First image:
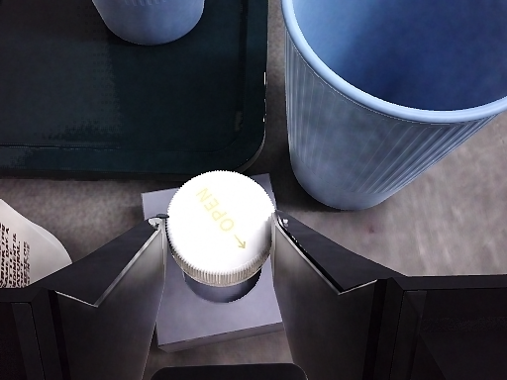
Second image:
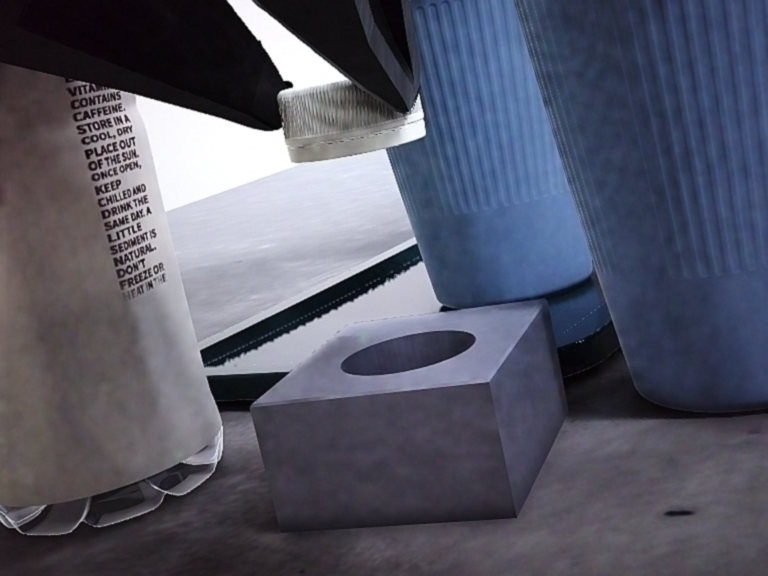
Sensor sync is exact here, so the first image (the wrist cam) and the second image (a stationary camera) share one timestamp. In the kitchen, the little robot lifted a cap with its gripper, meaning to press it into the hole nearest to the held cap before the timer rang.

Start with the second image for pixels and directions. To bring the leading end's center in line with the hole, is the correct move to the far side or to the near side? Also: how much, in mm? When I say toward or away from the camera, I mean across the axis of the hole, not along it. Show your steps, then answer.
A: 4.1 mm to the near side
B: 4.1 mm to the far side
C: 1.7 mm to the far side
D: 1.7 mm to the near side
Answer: The second image: leading end at (358, 148), hole at (407, 352)
The first image: leading end at (221, 236), hole at (221, 261)
Let g be the gap along the axis, d the offset away from the second image's camera, and s the offset to the right in the second image
s ≈ -1.0 mm
In the second image it looks 45.3 mm out along the axis: 0.97 g + 0.25 d = 45.3
In the first image it looks 7.4 mm out along the axis: 0.24 g + 0.89 d + 0.39 s = 7.4
Solving: g = 47.8 mm, d = -4.1 mm
So: B
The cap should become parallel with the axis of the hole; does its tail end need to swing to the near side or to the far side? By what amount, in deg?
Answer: 1° to the far side
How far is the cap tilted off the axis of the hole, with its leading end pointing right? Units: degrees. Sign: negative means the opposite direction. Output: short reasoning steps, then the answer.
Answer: Leading end at (358, 148)
10 mm back along its center line: (349, 102)
If it were straight, that would be at (348, 102)
The difference has a component of 0.9 px right
At about 4.66 px/mm, that's 0.9 / 4.66 = 0.2 mm
Its tail end leans asin(0.2 / 10) = 1° that way, so its leading end points left
So: -1
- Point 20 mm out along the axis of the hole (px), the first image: (220, 248)
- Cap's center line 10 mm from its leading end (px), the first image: (221, 225)
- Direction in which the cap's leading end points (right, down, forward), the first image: [-0.05, 0.38, 0.92]
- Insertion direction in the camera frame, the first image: [-0.03, 0.38, 0.92]
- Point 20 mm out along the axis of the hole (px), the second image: (389, 267)
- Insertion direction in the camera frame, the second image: [0.21, 0.96, 0.20]
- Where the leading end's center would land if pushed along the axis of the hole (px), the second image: (404, 357)
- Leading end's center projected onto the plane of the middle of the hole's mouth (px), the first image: (225, 272)
